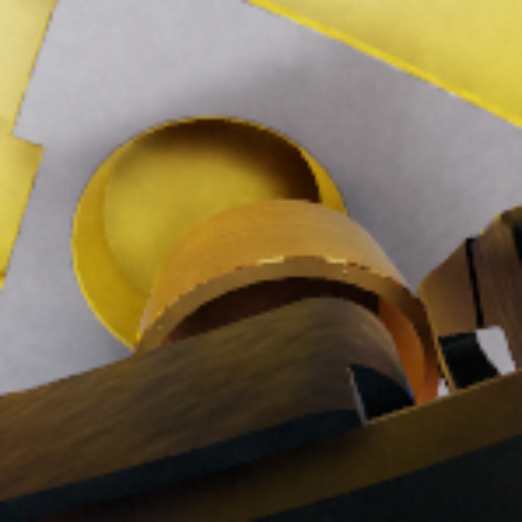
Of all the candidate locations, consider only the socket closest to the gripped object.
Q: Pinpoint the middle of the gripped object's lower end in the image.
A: x=272, y=303
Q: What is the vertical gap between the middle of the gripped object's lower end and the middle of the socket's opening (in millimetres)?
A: 6
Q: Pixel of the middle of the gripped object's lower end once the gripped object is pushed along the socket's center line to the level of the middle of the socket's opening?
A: x=270, y=290
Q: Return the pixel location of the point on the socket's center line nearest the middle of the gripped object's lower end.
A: x=211, y=268
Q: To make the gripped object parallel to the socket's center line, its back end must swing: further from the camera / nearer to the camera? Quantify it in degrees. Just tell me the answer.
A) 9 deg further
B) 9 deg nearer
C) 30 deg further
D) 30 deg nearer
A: B
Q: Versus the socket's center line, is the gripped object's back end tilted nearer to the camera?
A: No
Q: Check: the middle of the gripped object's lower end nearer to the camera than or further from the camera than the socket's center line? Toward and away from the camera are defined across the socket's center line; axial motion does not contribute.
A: Further
